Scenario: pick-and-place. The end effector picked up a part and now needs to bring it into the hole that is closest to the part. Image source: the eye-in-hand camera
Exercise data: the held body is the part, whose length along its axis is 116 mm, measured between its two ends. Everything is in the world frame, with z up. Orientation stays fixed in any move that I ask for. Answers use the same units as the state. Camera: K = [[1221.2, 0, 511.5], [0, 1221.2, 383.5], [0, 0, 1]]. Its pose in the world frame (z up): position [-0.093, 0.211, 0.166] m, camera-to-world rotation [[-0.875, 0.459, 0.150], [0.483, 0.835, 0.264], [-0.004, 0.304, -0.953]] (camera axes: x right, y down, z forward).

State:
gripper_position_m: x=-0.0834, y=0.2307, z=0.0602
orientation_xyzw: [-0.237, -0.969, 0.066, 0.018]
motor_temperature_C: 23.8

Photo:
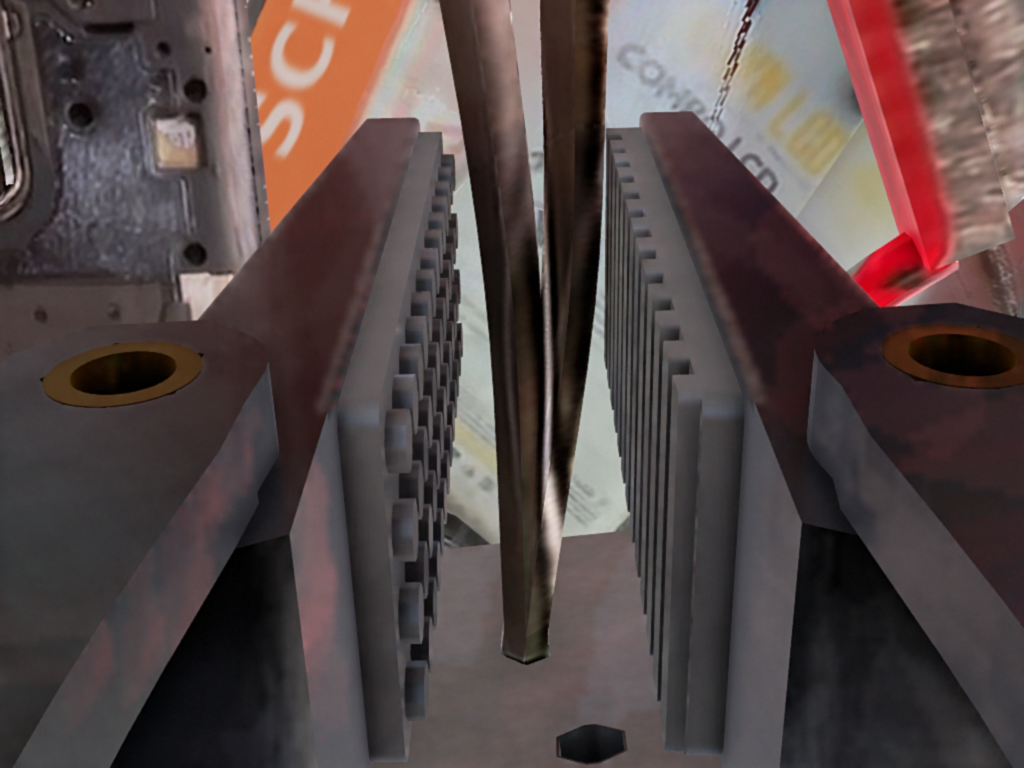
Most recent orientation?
[-0.237, -0.969, 0.066, 0.018]
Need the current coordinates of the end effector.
x=-0.0834, y=0.2307, z=0.0602
